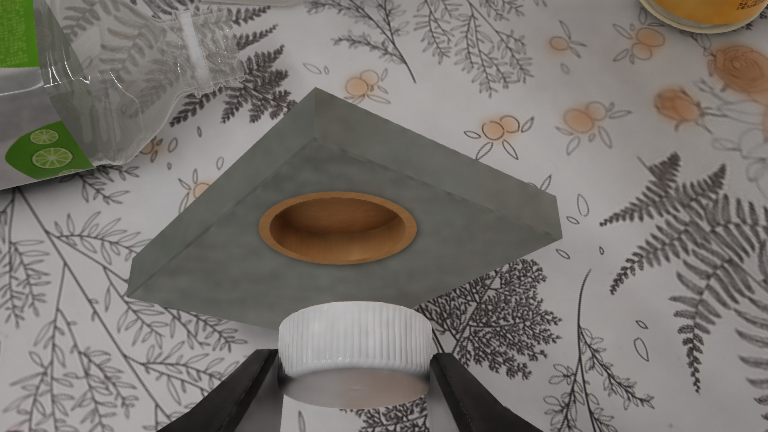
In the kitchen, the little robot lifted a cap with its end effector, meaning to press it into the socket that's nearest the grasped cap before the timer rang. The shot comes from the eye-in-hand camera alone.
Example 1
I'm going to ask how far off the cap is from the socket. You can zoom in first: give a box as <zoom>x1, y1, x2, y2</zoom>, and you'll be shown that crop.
<zoom>220, 62, 590, 432</zoom>
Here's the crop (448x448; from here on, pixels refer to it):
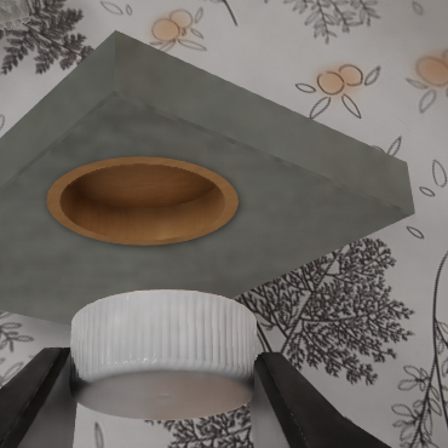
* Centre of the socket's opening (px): [143, 205]
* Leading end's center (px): [164, 325]
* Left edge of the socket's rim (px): [60, 205]
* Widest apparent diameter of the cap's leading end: 184 px
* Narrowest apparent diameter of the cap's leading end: 66 px
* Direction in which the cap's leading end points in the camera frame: [-0.02, -0.87, 0.50]
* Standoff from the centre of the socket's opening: 28.4 mm
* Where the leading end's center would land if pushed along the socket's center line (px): [164, 185]
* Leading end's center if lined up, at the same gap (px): [141, 340]

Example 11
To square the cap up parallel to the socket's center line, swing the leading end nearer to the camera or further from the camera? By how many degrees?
1° nearer

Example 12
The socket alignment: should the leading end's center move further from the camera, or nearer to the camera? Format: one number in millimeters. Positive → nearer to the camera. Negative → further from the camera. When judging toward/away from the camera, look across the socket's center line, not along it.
-8.4

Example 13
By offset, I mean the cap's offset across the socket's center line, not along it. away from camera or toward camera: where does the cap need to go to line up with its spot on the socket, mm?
away from camera, 8.4 mm
